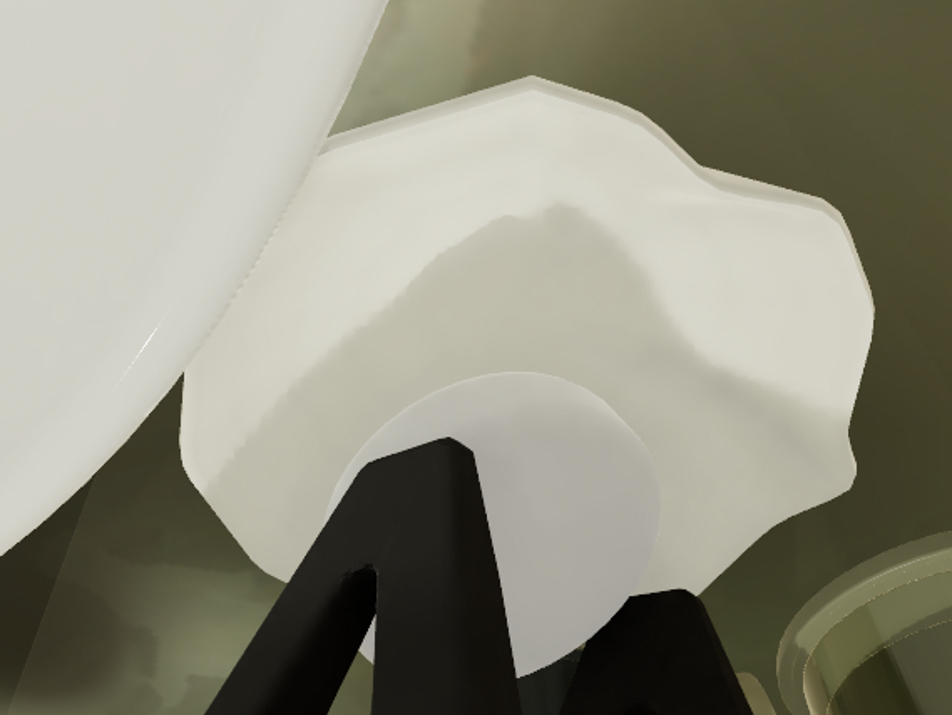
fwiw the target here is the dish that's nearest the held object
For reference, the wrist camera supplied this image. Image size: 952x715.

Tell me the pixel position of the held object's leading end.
[476, 507]
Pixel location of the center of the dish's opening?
[524, 432]
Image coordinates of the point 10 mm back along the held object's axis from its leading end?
[506, 554]
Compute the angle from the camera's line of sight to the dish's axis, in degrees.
43°
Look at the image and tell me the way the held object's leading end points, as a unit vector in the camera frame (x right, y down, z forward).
[-0.34, -0.50, 0.80]
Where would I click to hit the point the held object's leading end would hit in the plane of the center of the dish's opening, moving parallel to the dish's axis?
[474, 449]
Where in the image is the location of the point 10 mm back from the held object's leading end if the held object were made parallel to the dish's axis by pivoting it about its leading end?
[479, 566]
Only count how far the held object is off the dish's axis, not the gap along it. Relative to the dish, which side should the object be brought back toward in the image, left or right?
Right
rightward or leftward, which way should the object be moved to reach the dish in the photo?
rightward
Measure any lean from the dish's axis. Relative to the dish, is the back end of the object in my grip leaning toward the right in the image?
Yes
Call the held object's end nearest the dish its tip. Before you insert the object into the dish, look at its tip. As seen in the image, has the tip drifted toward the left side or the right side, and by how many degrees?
The left side, 21 degrees
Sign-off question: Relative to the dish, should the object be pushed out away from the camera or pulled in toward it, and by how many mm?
In toward the camera, 2.6 mm
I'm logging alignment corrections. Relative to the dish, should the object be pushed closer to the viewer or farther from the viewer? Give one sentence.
It should be pushed closer to the viewer.
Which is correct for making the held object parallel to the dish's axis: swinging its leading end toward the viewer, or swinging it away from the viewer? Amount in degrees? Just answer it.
toward, 7°
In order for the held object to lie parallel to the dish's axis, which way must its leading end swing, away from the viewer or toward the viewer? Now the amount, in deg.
toward, 7°
